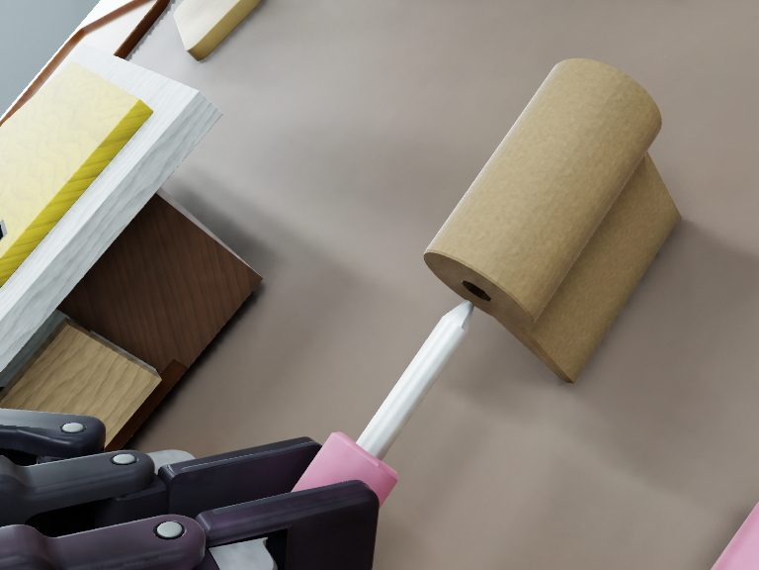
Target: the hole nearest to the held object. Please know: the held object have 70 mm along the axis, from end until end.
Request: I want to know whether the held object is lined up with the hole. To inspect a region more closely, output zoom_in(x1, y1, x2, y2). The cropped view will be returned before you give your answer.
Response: zoom_in(370, 220, 520, 370)
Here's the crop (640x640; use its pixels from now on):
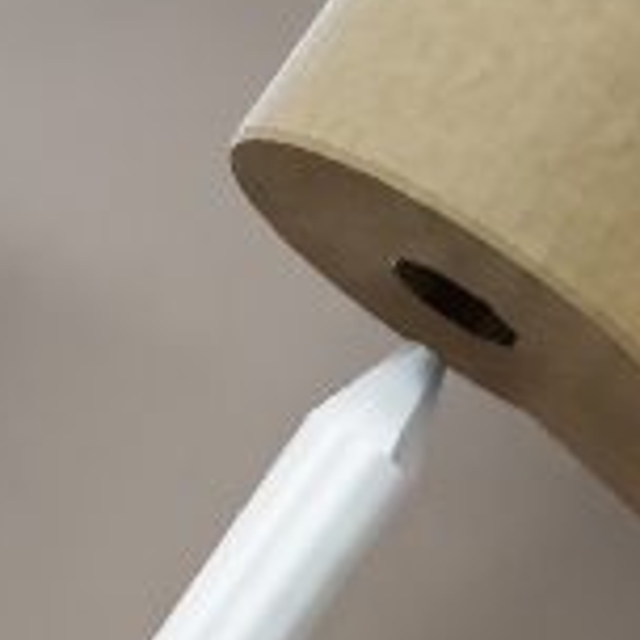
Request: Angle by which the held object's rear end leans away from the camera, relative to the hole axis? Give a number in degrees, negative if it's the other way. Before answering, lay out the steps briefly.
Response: If it were straight, the held object would be seen about 78° from end-on
It's seen about 77° from end-on
Its rear end leans 78 - 77 = 1° towards the camera, so its leading end points away from the camera
Answer: -1
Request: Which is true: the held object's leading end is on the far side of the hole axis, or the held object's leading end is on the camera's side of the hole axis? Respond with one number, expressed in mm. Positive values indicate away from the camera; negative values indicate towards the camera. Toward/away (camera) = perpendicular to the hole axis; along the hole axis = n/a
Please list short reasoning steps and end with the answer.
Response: Leading end at (430, 351), hole at (454, 302)
Gap along the axis ≈ 2.4 mm
Pushed straight in, it lands at (454, 316)
Its miss has a component of 11.6 px away from the camera
Scale that way ≈ 4.16 px/mm
Offset = 11.6 / 4.16 = 2.8 mm
Answer: +2.8
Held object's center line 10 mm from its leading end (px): (331, 497)
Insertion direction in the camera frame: [0.57, -0.81, 0.16]
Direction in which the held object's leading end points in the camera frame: [0.57, -0.80, 0.17]
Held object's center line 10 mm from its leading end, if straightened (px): (331, 498)
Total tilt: 1°
